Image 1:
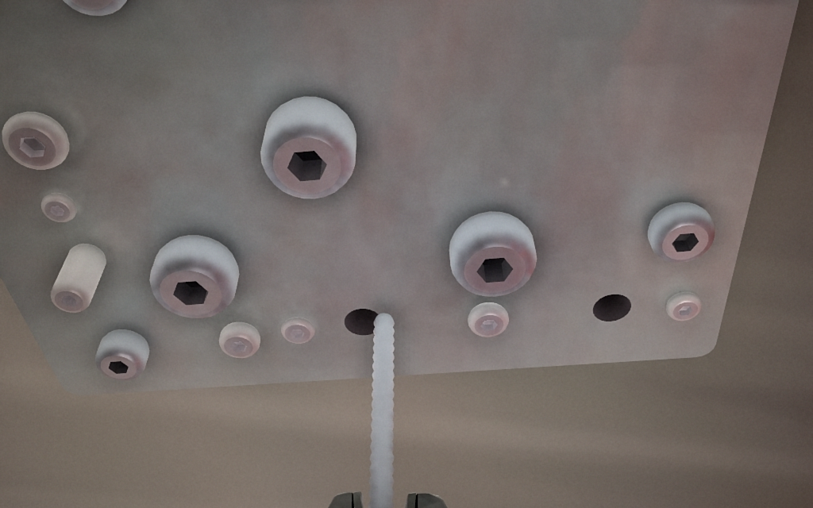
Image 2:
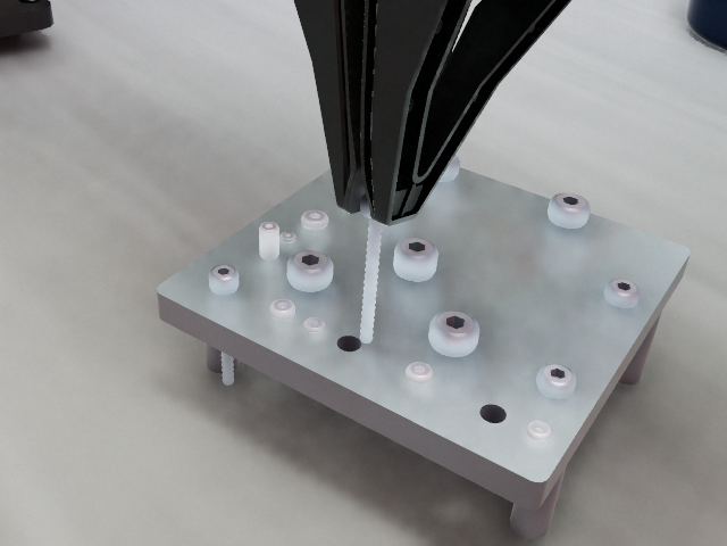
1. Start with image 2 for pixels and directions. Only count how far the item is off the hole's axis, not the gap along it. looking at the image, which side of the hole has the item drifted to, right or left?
right
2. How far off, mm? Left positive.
-4.1 mm
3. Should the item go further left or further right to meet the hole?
left
